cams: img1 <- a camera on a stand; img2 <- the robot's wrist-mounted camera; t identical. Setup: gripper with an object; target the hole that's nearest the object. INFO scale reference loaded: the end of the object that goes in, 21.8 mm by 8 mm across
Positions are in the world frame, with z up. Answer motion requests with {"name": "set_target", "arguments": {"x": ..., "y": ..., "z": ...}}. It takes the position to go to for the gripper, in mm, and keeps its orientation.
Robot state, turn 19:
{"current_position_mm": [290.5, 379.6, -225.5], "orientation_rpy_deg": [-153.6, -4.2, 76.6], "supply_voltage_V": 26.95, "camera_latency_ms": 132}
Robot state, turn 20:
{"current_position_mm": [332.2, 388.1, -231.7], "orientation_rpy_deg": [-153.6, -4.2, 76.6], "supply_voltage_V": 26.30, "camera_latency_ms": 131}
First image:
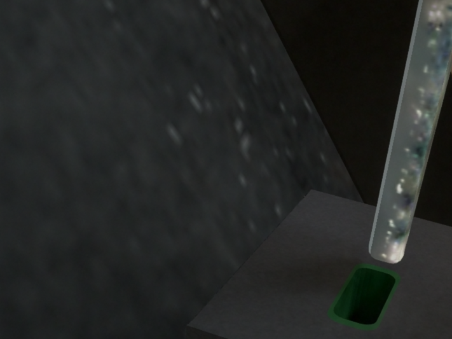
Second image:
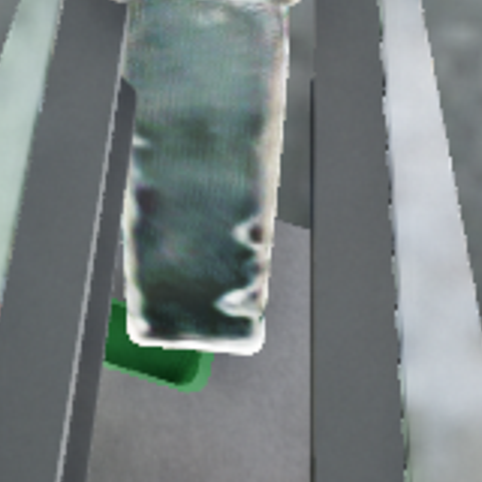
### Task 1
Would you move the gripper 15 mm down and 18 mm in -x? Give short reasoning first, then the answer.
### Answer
Now at [332.2, 388.1, -231.7]
Move by [-18.0, 0.0, -15.0]
x: 332.2 - 18.0 = 314.2
y: 388.1 + 0.0 = 388.1
z: -231.7 - 15.0 = -246.7
Final answer: {"name": "set_target", "arguments": {"x": 314.2, "y": 388.1, "z": -246.7}}
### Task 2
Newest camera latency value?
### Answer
131 ms
